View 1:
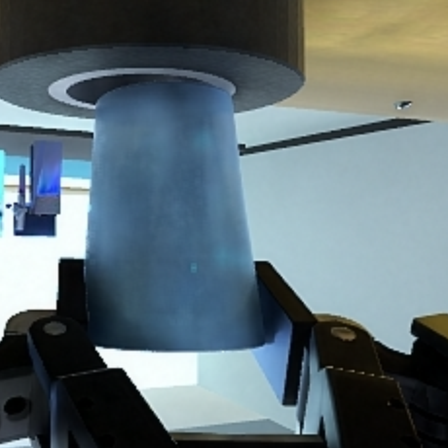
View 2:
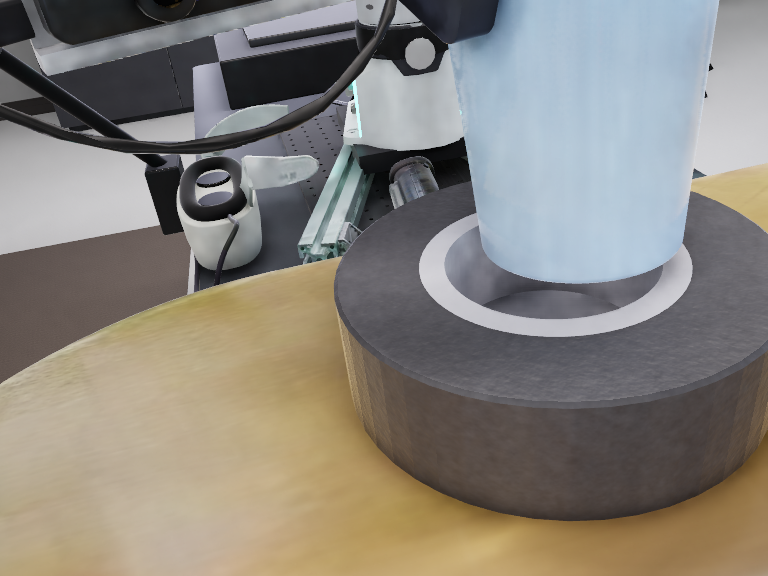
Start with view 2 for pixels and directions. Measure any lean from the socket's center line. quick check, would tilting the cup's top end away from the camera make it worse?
yes
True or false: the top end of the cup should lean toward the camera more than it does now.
True
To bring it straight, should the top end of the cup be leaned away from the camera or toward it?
Lean it 4 degrees toward the camera.
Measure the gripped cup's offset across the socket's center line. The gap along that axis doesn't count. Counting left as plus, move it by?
5.5 mm
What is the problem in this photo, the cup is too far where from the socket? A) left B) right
B
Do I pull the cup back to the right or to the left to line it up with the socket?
left
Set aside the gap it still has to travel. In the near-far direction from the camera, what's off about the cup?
It's too far from the camera.
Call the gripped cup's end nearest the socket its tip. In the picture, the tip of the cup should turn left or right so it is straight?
left
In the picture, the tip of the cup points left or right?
right
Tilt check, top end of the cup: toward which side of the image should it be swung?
Right
